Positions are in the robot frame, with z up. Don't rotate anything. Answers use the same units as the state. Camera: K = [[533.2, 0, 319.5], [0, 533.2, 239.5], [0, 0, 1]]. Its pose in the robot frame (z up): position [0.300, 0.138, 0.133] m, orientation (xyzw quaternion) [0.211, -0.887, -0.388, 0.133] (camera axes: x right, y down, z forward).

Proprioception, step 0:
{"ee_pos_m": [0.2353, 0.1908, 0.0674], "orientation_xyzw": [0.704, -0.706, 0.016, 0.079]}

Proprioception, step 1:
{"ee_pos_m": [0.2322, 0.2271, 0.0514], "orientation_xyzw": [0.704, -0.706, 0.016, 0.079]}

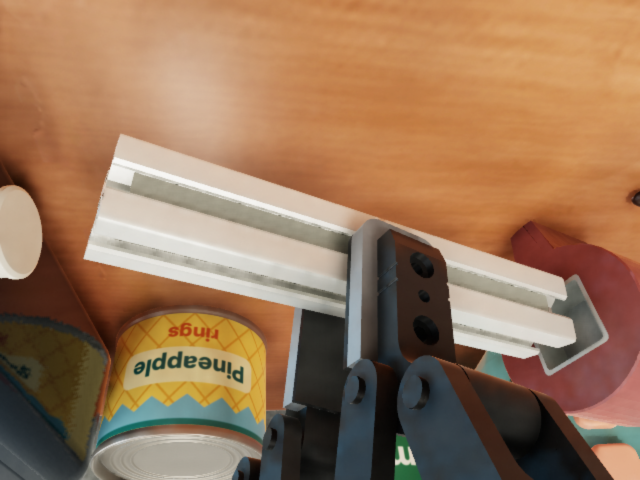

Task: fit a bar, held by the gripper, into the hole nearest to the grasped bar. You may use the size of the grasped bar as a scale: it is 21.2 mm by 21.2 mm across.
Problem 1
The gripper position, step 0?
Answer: [0.2353, 0.1908, 0.0674]

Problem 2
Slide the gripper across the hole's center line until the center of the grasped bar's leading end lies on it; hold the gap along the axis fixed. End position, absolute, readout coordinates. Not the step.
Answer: [0.2322, 0.2286, 0.0499]
